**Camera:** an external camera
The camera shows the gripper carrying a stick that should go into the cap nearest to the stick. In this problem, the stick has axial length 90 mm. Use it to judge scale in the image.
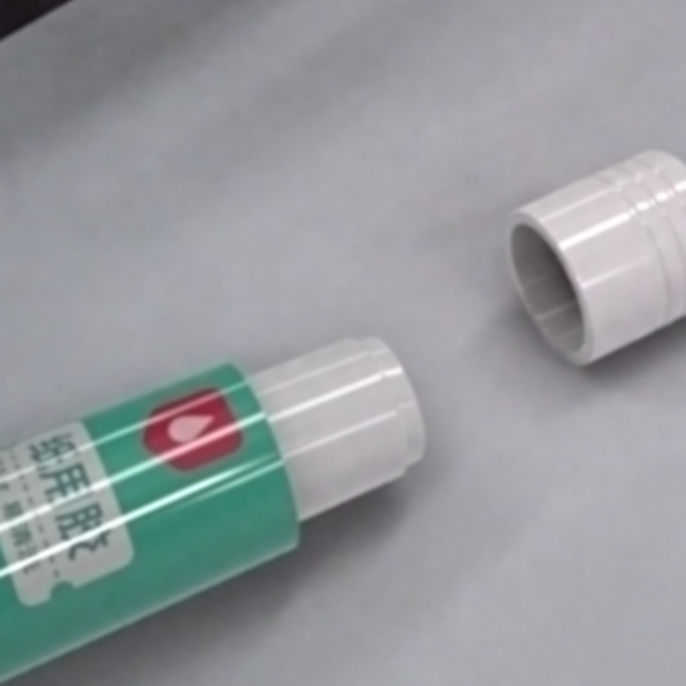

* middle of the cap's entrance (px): (546, 288)
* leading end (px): (394, 398)
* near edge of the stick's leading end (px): (413, 390)
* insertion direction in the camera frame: [0.84, -0.36, 0.40]
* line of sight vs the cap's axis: 70°
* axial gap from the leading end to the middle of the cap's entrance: 29 mm
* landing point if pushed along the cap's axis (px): (576, 309)
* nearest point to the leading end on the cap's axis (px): (369, 372)
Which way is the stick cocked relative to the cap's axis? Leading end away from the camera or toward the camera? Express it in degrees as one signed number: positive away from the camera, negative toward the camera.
5
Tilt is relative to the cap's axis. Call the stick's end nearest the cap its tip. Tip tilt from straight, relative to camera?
5° away from the camera.
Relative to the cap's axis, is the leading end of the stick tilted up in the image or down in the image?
down
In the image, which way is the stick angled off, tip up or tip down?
Tip down
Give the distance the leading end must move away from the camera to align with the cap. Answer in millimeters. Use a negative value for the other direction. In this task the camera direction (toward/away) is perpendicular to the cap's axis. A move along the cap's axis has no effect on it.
8
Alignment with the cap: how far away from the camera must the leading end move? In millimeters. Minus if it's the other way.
8
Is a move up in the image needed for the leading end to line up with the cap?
yes
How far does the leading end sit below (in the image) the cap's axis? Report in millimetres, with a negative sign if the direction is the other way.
5
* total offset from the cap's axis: 9 mm
